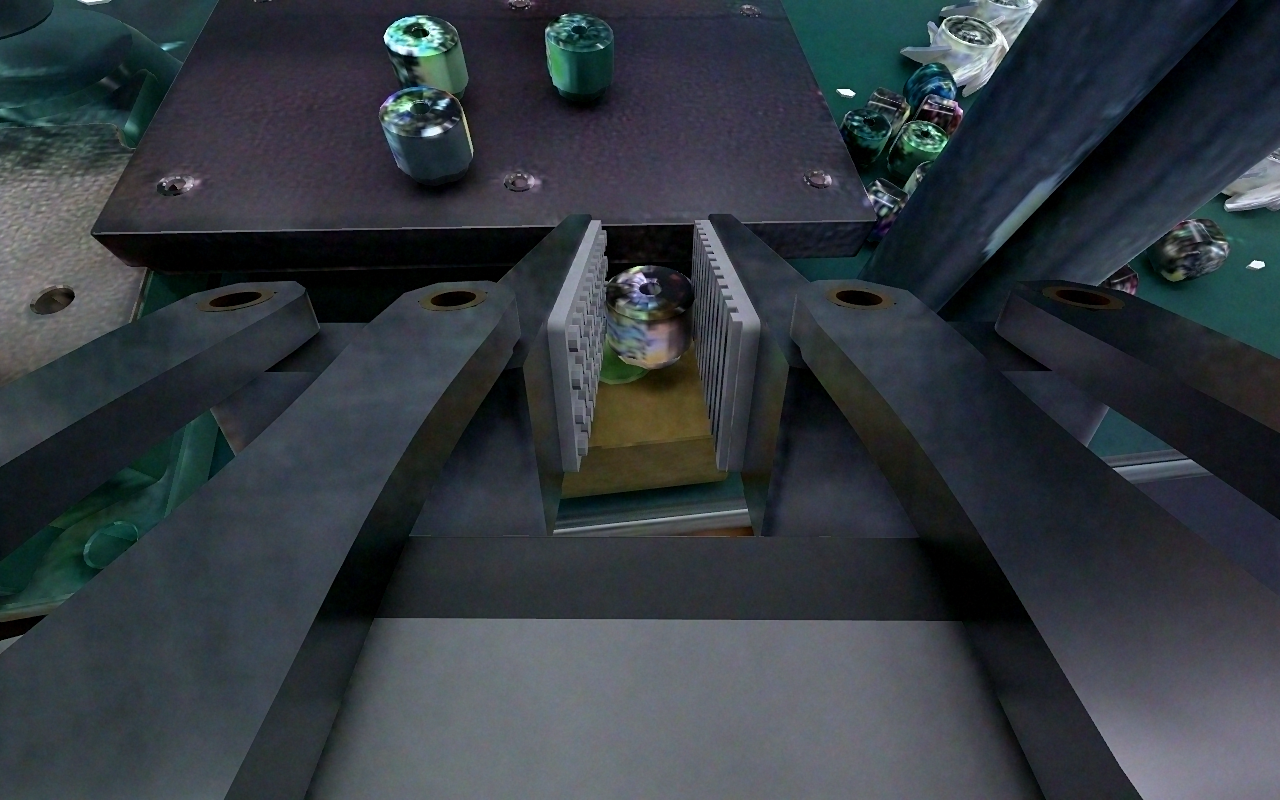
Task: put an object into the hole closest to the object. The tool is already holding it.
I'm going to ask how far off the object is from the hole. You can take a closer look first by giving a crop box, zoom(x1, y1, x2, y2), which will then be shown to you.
zoom(500, 170, 770, 440)
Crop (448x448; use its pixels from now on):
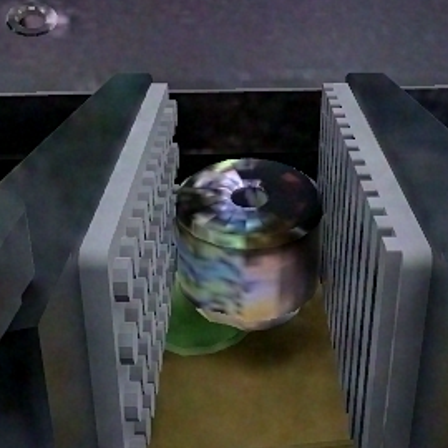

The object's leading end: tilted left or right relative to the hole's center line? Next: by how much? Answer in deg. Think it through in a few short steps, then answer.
Leading end at (248, 300)
10 mm back along its center line: (248, 241)
If it were straight, that would be at (255, 256)
The difference has a component of 7.7 px left
At about 7.91 px/mm, that's 7.7 / 7.91 = 1.0 mm
Its rear end leans asin(1.0 / 10) = 6° that way, so its leading end points right
Answer: right, 6°

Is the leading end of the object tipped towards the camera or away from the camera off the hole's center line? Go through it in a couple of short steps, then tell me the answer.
If it were straight, the object would be seen about 34° from end-on
It's seen about 49° from end-on
Its rear end leans 49 - 34 = 15° away from the camera, so its leading end points towards the camera
Answer: towards

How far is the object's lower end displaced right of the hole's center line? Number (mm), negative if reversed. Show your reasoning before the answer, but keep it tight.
Leading end at (248, 300), hole at (187, 284)
Gap along the axis ≈ 4.0 mm
Pushed straight in, it lands at (245, 316)
Its miss has a component of 60.6 px right
Scale that way ≈ 7.07 px/mm
Offset = 60.6 / 7.07 = 8.6 mm
Answer: 8.6

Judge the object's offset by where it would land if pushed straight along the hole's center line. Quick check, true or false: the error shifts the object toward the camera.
True

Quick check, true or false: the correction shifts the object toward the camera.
False
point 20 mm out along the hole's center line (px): (192, 190)
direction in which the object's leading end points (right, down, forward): [0.01, 0.69, 0.73]
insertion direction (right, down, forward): [-0.07, 0.47, 0.88]
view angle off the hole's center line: 34°
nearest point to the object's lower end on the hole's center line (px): (188, 268)
